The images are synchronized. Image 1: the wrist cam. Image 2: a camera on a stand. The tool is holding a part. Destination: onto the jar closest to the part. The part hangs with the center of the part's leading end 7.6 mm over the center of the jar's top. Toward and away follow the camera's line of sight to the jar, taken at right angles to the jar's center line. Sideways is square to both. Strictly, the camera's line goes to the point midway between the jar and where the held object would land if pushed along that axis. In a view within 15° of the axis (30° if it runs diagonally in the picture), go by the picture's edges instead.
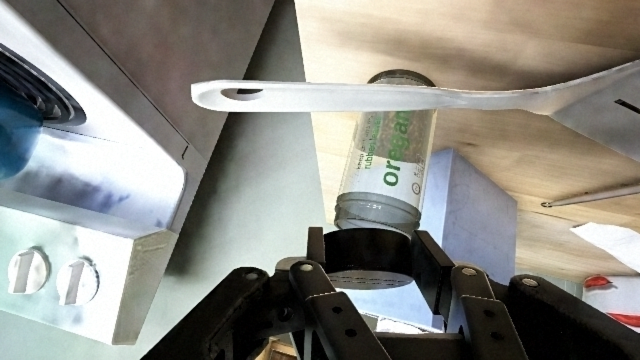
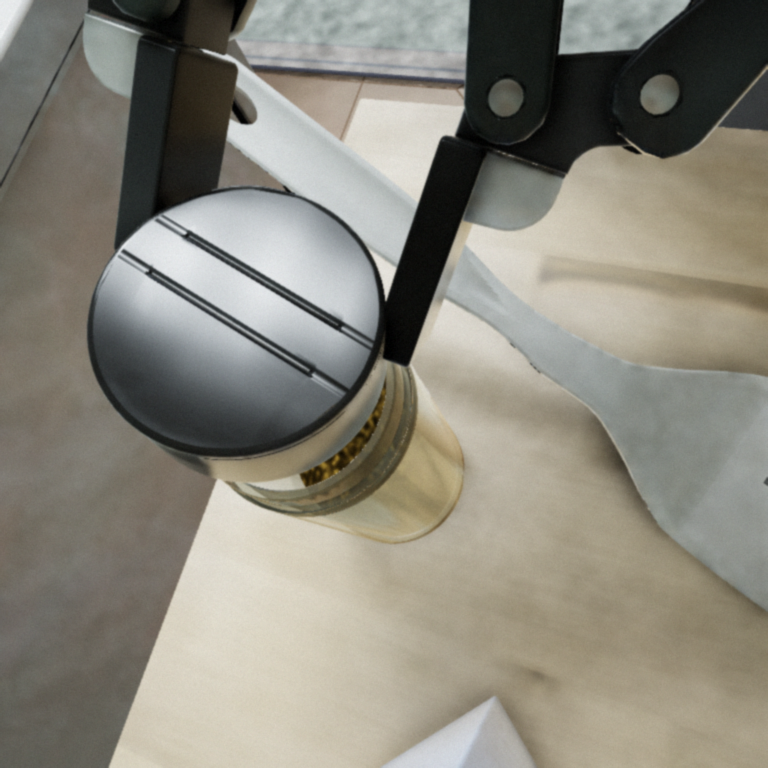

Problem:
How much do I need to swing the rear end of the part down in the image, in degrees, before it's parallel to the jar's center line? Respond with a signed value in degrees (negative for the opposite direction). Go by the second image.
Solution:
+10

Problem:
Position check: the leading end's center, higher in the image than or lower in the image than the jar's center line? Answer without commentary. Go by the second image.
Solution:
Higher

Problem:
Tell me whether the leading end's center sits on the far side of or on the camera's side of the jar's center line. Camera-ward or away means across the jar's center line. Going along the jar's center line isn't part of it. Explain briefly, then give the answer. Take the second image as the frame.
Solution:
The second image: leading end at [259, 355], jar at [288, 389]
The first image: leading end at [362, 243], jar at [372, 233]
Let g be the gap along the axis, d the offset away from the second image's camera, and s the offset downward in the second image
s ≈ -1.7 mm
In the second image it looks 8.4 mm out along the axis: 0.49 g + 0.87 d + 0.01 s = 8.4
In the first image it looks 6.5 mm out along the axis: 0.97 g - 0.1 d + 0.22 s = 6.5
Solving: g = 7.6 mm, d = 5.4 mm
Answer: Far side

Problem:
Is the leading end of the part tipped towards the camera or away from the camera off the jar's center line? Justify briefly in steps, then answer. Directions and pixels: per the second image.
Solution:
Leading end at [259, 355]
10 mm back along its center line: [248, 334]
If it were straight, that would be at [234, 336]
The difference has a component of 8.4 px towards the camera
At about 4.71 px/mm, that's 8.4 / 4.71 = 1.8 mm
Its rear end leans asin(1.8 / 10) = 10° that way, so its leading end points away from the camera
Answer: Away
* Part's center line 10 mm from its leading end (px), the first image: [363, 262]
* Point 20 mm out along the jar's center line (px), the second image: [242, 354]
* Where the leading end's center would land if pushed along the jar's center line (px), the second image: [275, 368]
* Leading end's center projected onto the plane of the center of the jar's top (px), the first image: [365, 229]

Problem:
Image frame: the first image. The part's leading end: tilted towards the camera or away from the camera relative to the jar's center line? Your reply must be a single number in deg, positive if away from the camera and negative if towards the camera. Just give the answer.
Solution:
+5

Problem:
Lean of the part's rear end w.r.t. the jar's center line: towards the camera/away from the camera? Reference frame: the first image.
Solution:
Towards

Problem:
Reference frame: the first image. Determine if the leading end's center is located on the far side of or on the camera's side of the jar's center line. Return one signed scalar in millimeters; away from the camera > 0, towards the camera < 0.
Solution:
-3.7

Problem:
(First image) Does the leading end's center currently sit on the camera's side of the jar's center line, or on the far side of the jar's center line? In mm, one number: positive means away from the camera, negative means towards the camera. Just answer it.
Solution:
-3.7
